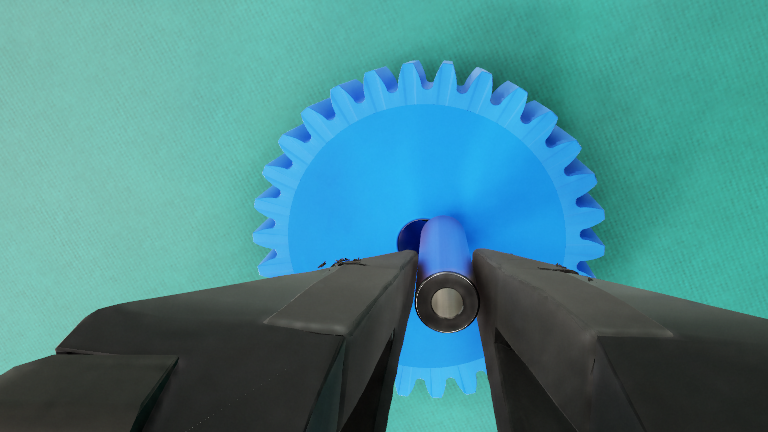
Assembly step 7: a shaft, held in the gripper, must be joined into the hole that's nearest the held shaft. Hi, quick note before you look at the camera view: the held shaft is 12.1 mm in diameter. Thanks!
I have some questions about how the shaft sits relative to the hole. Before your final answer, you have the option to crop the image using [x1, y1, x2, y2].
[350, 150, 510, 310]
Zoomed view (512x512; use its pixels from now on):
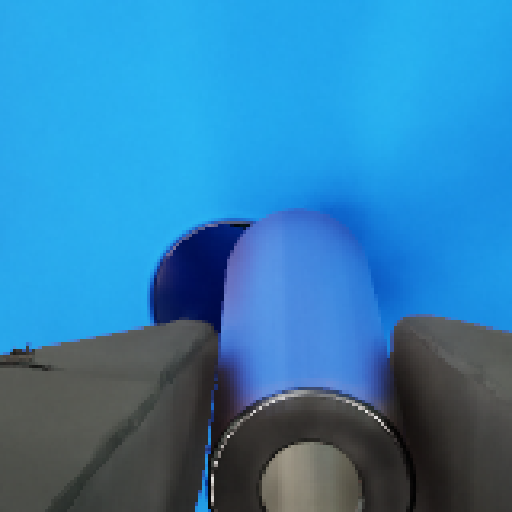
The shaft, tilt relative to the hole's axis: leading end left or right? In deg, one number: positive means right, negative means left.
-1
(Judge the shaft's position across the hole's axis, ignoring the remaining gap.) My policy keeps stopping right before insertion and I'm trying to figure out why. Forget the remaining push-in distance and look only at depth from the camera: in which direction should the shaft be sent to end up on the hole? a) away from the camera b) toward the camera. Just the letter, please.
a
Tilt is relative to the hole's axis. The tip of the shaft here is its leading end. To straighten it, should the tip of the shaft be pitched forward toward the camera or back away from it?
The tip should be pitched forward toward the camera.
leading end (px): (297,277)
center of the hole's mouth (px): (235,302)
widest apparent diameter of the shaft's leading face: 143 px
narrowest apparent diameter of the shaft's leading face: 138 px
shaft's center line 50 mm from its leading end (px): (309,471)
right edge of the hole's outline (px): (316,309)
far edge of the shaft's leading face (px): (291,346)
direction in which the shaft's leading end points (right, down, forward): [0.08, -0.19, 0.98]
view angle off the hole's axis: 19°
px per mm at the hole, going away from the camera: 11.0
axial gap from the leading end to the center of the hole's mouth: 1.8 mm
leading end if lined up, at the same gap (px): (234,308)
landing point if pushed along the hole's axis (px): (297,271)
